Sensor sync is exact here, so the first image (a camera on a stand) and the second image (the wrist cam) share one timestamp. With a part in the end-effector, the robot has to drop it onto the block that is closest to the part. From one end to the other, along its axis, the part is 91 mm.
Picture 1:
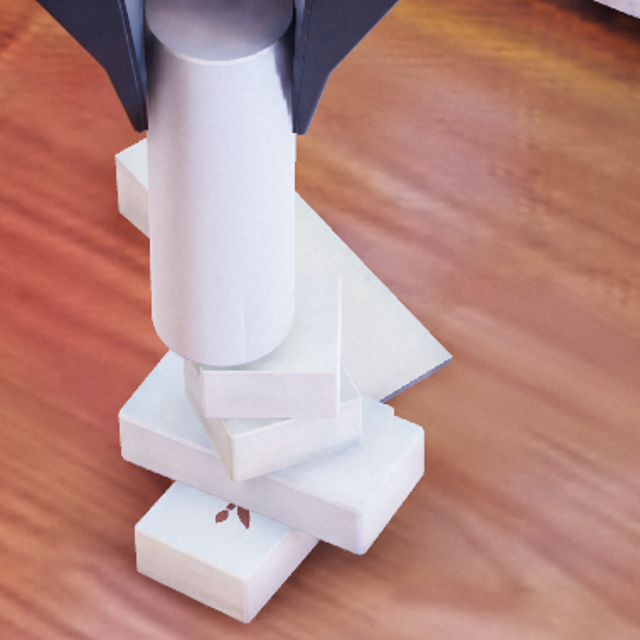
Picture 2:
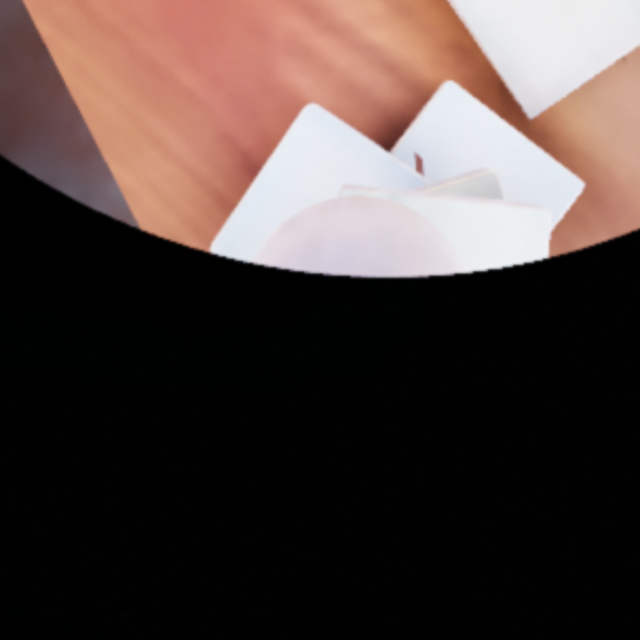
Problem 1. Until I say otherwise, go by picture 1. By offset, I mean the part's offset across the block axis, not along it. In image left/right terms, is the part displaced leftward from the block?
Yes
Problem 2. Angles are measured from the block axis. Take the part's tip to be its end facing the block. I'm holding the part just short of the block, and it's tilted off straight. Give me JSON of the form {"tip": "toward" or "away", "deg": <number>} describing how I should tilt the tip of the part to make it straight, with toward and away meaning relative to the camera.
{"tip": "toward", "deg": 3}
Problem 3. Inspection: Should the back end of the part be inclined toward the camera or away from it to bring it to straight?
The back end should be inclined 3° away from the camera.
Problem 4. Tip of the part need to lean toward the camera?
Yes
